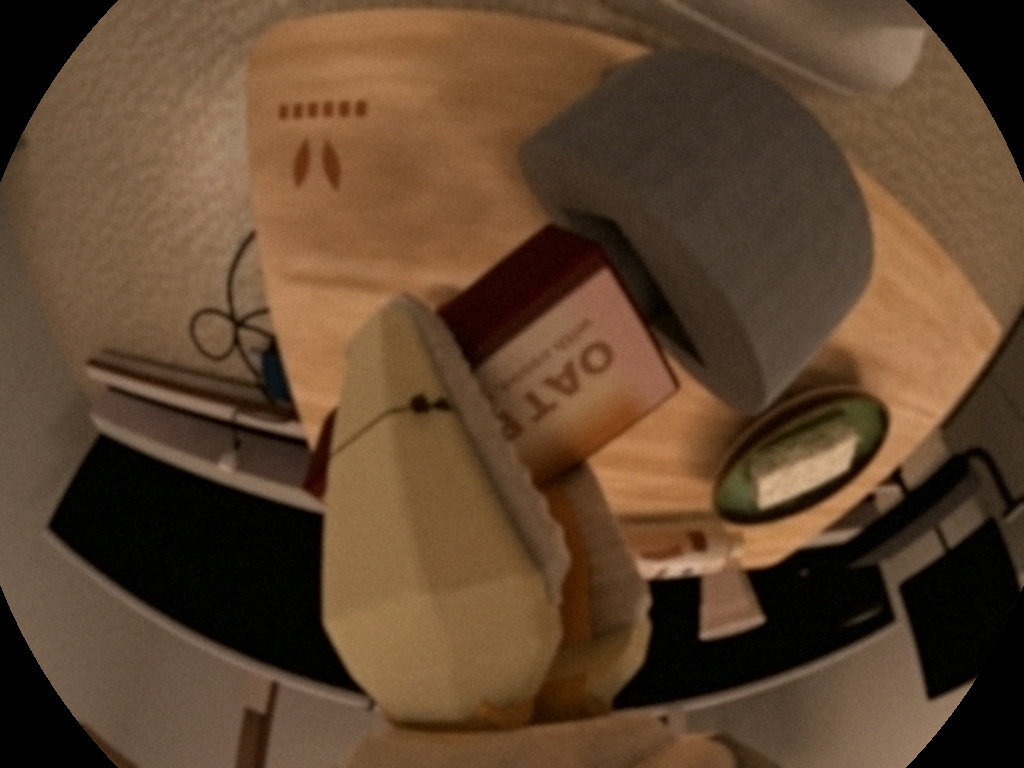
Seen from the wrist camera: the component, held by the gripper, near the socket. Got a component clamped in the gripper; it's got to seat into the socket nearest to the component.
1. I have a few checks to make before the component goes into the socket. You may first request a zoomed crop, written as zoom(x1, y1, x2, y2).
zoom(400, 110, 780, 490)
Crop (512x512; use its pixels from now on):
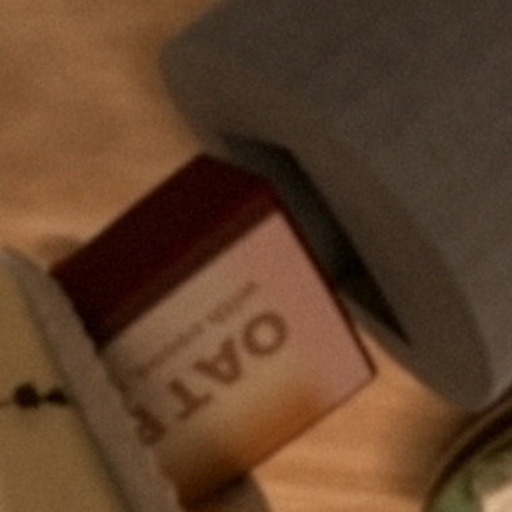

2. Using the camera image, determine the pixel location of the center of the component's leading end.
[294, 257]

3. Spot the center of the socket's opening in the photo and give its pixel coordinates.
[315, 233]

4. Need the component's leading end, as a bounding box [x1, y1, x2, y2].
[202, 148, 382, 376]

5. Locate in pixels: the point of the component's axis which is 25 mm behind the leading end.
[215, 318]

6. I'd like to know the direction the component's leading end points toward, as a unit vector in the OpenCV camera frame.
[0.78, -0.60, -0.18]

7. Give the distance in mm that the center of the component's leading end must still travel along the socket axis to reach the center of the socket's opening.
8.5 mm

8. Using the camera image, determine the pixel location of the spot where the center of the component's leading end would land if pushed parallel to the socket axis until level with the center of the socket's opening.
[319, 235]

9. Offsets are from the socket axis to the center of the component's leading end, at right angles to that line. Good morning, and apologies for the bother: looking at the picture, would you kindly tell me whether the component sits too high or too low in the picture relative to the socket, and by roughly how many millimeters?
Too low, by 0.8 mm

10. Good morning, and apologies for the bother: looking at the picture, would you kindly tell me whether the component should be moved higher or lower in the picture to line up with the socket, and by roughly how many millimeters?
Higher, by 0.8 mm

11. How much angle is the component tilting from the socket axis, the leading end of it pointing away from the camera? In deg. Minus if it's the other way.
1

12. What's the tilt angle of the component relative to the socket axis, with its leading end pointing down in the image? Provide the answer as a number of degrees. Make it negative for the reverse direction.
4

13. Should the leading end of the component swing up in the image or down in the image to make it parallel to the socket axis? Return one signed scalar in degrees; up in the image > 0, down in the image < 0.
4

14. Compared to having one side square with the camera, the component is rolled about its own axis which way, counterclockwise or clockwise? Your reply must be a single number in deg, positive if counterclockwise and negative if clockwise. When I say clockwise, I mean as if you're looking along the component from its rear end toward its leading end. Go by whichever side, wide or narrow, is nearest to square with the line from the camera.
-31
